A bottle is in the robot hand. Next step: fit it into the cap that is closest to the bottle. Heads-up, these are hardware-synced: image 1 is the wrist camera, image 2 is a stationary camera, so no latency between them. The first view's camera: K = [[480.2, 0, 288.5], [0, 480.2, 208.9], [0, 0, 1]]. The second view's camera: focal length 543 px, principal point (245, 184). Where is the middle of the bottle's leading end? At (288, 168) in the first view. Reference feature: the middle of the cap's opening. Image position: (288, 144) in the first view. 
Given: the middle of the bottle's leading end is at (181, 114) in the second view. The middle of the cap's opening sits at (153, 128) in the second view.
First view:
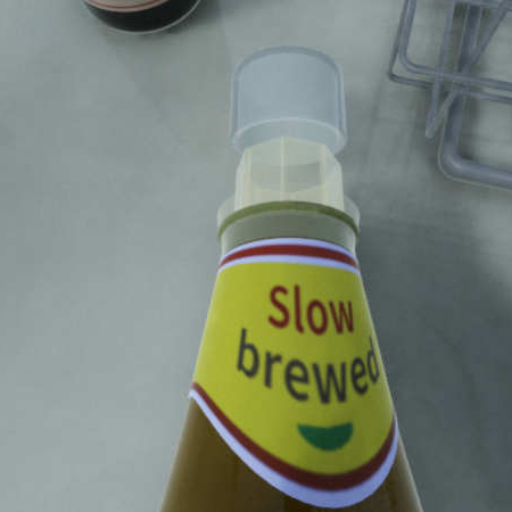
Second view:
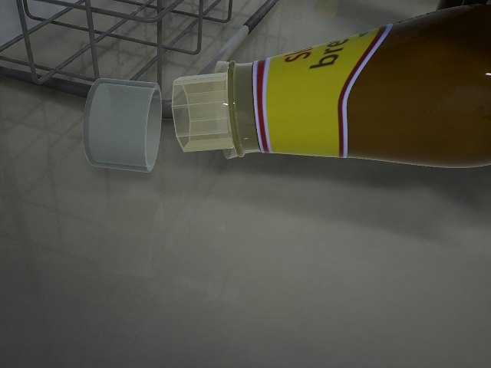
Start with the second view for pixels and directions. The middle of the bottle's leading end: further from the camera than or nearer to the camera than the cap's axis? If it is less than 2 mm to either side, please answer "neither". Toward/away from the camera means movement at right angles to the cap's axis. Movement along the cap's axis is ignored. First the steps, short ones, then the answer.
The second view: leading end at (181, 114), cap at (153, 128)
The first view: leading end at (288, 168), cap at (288, 144)
Let g be the gap along the axis, d the offset away from the second view's camera, and s the offset downward in the second view
s ≈ -5.9 mm
In the second view it looks 9.1 mm out along the axis: 0.99 g + 0.17 d = 9.1
In the first view it looks 0.0 mm across the axis (right is positive): 0.86 d - 0.51 s = 0.0
Solving: g = 9.8 mm, d = -3.5 mm
Answer: Nearer
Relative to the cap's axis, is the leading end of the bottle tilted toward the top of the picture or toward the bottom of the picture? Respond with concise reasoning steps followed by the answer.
Leading end at (181, 114)
50 mm back along its center line: (326, 100)
If it were straight, that would be at (324, 129)
The difference has a component of 27.5 px toward the top of the picture
At about 2.94 px/mm, that's 27.5 / 2.94 = 9.4 mm
Its back end leans asin(9.4 / 50) = 11° that way, so its leading end points toward the bottom of the picture
Answer: Down
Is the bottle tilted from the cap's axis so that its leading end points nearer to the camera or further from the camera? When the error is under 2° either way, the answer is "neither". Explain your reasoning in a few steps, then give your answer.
If it were straight, the bottle would be seen about 83° from end-on
It's seen about 77° from end-on
Its back end leans 83 - 77 = 6° nearer to the camera, so its leading end points further from the camera
Answer: Further
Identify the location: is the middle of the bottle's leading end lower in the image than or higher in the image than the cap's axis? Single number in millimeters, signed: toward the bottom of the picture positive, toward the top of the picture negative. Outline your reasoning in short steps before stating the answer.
Leading end at (181, 114), cap at (153, 128)
Gap along the axis ≈ 9.8 mm
Pushed straight in, it lands at (153, 111)
Its miss has a component of 16.7 px toward the top of the picture
Scale that way ≈ 2.85 px/mm
Offset = 16.7 / 2.85 = 5.9 mm
Answer: -5.9
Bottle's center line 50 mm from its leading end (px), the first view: (289, 373)
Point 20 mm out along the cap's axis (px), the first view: (288, 214)
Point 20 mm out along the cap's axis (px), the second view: (209, 134)
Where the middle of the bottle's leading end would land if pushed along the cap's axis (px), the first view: (288, 132)
